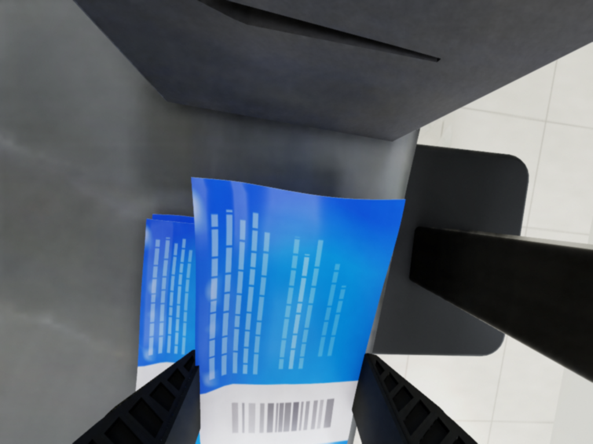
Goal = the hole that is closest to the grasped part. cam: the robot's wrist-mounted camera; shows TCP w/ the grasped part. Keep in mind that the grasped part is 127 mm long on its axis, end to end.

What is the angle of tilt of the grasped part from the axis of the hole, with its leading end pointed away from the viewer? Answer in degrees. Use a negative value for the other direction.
-11

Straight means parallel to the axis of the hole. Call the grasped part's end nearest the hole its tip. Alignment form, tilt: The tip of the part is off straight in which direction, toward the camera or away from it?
The tip is off straight by 11° toward the camera.

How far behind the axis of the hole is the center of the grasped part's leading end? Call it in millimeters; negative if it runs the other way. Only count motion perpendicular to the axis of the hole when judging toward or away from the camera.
+5

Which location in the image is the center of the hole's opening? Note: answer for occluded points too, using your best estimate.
[325, 36]

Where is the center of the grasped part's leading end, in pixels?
[307, 187]

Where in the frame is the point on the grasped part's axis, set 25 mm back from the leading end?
[298, 272]

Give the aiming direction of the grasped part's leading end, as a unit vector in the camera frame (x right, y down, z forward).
[0.10, -0.96, -0.25]

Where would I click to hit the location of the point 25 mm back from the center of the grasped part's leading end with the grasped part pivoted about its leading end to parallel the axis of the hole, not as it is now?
[297, 279]

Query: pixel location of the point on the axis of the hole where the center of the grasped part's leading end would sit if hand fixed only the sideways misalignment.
[309, 184]

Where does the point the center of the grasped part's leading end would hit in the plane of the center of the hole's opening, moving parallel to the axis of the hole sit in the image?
[321, 53]
